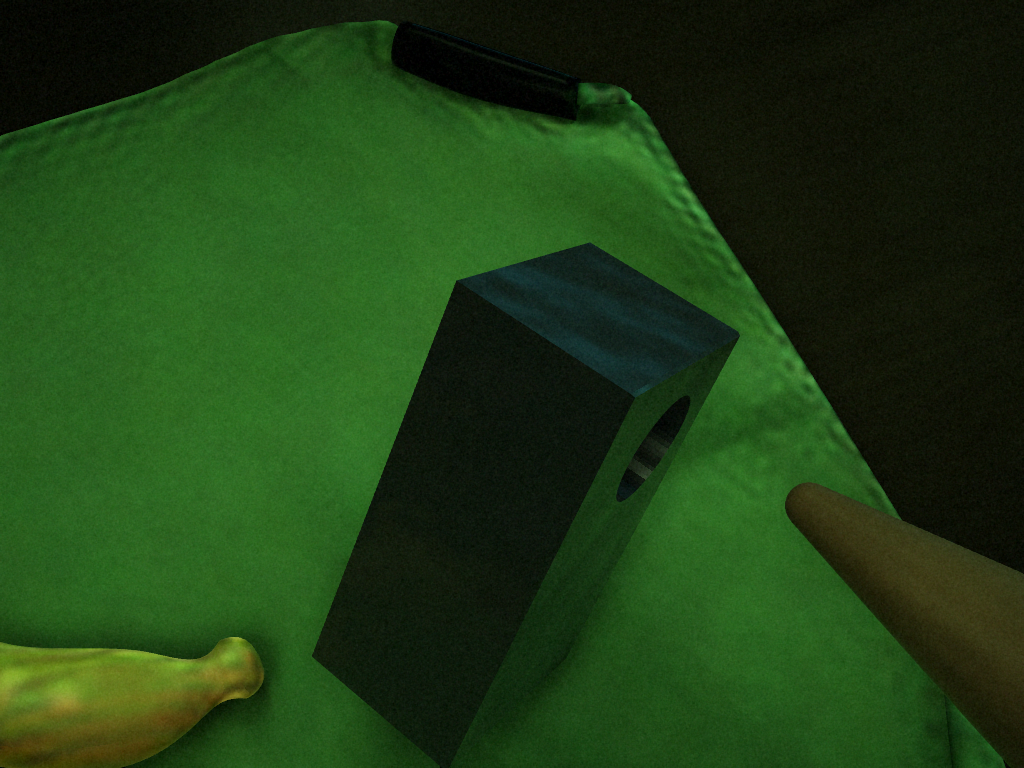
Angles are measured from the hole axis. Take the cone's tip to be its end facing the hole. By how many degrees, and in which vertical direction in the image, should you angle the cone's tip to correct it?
3° down
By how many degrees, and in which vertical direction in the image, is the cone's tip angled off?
3° up
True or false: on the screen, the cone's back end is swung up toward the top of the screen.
False
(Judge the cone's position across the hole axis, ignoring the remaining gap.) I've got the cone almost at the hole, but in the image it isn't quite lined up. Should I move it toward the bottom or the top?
bottom
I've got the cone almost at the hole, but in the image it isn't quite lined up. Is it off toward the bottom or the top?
top
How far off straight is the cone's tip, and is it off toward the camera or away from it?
6°, toward the camera
